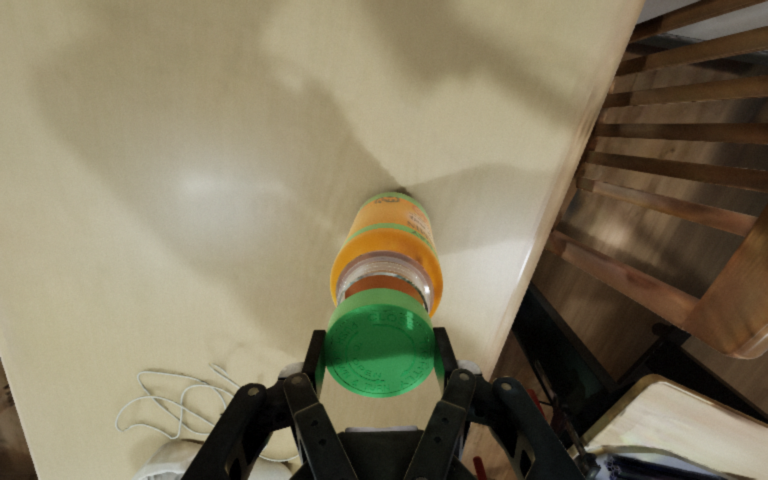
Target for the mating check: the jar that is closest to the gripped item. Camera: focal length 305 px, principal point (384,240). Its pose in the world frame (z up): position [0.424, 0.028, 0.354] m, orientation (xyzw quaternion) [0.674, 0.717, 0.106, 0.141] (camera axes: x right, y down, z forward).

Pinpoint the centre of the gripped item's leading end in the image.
(380,335)

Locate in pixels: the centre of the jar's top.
(382,313)

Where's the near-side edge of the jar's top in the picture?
(386,271)

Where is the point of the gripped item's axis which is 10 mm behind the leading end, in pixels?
(380,345)

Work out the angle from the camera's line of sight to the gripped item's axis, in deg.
37

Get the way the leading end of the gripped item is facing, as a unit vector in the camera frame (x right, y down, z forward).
[-0.02, -0.34, 0.94]

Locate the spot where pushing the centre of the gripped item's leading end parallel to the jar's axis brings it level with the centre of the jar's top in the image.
(381,328)

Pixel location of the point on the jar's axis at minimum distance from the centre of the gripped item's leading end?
(381,319)

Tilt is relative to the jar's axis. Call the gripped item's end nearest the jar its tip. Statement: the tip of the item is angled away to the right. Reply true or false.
false

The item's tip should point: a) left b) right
b

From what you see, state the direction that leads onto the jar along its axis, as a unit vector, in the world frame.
[0.00, 0.00, -1.00]

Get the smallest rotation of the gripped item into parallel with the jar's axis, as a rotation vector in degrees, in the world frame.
[4, 1, 0]

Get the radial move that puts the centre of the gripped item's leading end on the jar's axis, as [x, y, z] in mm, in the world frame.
[-11.9, 0.2, 0.0]

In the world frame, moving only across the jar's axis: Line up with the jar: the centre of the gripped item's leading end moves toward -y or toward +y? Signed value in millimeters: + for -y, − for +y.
0

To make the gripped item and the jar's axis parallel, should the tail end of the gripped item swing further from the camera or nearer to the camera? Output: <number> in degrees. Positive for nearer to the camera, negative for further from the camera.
-1

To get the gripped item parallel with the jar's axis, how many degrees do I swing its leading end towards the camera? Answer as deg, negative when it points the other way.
1

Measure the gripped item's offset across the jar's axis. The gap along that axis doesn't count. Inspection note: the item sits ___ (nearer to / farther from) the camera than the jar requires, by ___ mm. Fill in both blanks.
Farther from, 12 mm
